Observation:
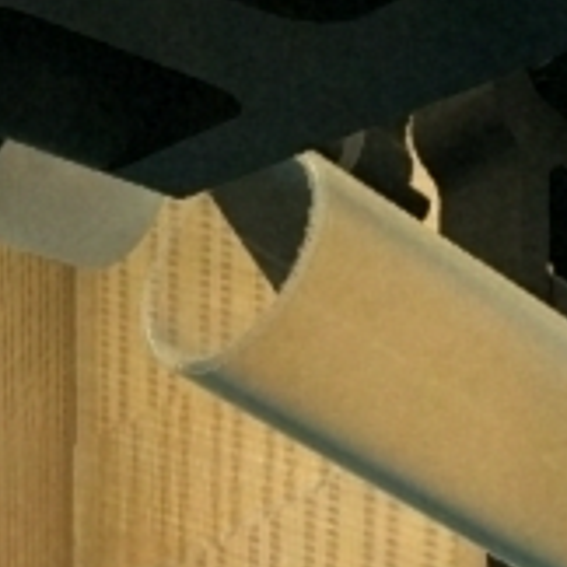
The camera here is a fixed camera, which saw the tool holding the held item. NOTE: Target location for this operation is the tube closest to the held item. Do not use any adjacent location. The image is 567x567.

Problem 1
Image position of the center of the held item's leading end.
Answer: (134, 188)
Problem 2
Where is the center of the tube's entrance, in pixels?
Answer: (224, 250)
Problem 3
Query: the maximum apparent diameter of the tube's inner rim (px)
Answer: 233 px
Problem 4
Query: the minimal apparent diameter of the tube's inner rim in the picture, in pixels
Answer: 121 px
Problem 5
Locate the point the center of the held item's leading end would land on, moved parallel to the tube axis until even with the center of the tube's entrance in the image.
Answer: (180, 216)
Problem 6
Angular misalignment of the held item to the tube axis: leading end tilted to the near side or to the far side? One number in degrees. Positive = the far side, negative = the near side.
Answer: -6
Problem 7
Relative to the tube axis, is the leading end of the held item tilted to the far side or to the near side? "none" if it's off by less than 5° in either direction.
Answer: Near side
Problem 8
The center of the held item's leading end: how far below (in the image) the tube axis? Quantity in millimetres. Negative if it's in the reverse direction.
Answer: -0.5
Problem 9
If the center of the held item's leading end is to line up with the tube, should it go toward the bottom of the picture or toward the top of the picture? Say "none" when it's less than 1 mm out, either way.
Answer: none
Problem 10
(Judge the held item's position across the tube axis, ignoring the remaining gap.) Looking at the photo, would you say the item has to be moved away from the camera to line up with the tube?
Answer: No
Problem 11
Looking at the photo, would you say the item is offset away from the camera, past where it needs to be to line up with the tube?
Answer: Yes
